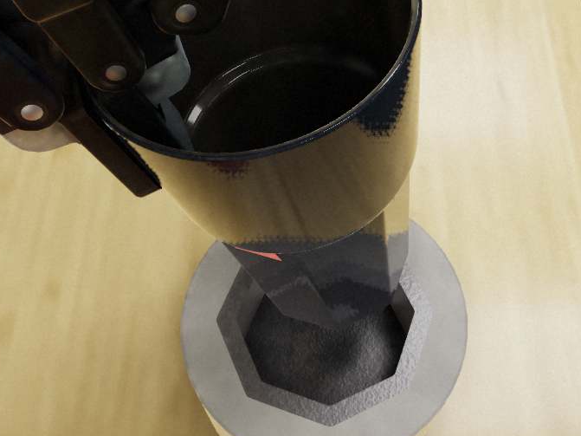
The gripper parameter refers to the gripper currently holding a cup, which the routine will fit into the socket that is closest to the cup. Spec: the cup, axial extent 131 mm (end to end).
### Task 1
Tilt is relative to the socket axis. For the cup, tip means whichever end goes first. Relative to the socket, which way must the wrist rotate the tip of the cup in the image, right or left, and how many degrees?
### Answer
Left, 10 degrees

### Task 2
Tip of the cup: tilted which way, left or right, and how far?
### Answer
10° to the right

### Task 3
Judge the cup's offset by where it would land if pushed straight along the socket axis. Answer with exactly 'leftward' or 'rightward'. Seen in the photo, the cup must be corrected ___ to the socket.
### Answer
leftward

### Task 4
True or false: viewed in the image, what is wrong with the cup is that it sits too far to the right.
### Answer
True

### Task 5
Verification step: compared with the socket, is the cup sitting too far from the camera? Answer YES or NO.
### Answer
YES

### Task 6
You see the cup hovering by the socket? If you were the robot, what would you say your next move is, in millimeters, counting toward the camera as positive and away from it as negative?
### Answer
+19 mm

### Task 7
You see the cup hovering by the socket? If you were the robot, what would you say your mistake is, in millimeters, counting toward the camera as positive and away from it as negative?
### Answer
-19 mm
